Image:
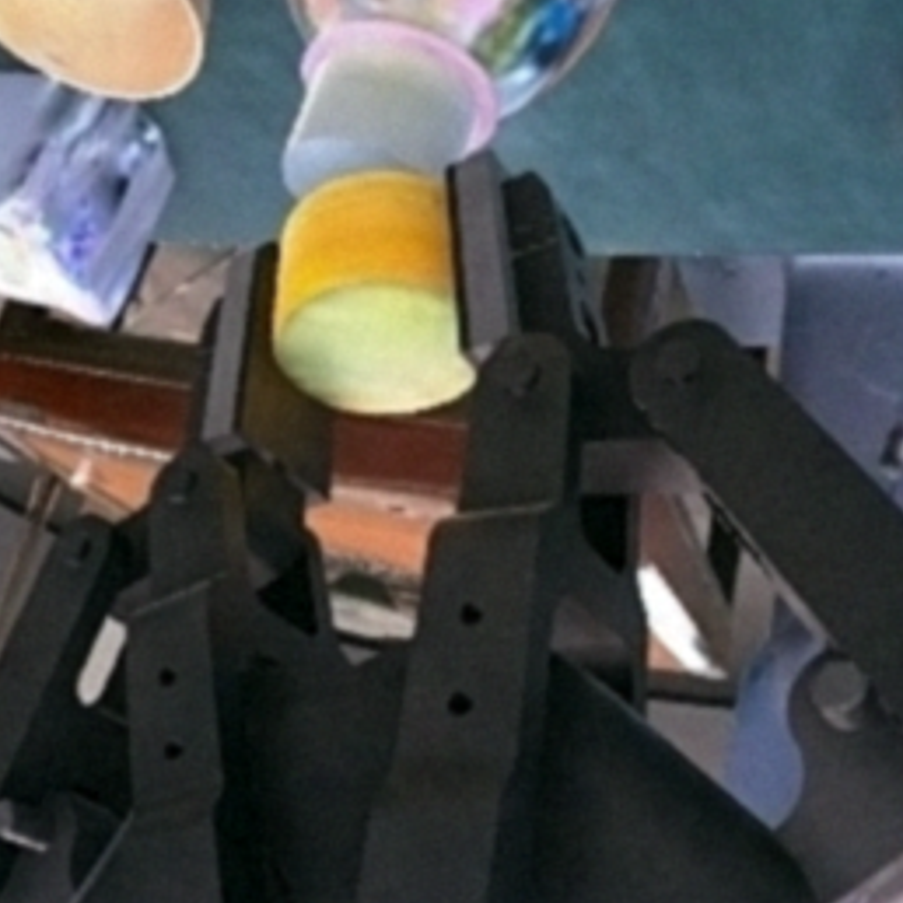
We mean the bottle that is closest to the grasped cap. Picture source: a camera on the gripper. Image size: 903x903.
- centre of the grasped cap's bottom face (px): (386, 247)
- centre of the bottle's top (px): (362, 191)
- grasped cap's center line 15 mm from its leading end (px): (386, 322)
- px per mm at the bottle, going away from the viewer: 3.2
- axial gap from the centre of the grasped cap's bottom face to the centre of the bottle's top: 7 mm
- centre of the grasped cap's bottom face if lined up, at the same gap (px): (348, 230)
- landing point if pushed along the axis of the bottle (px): (399, 208)
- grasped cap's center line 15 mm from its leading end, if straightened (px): (357, 332)
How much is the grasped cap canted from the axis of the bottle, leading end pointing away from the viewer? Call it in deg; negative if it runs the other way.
18
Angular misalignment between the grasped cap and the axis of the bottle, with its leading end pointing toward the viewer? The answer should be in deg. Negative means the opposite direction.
-18
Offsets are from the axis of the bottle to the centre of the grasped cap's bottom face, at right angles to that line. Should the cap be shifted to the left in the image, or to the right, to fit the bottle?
It should be shifted to the left.
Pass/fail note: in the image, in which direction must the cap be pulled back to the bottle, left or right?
Left
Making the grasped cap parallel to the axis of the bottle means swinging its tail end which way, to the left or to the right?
left
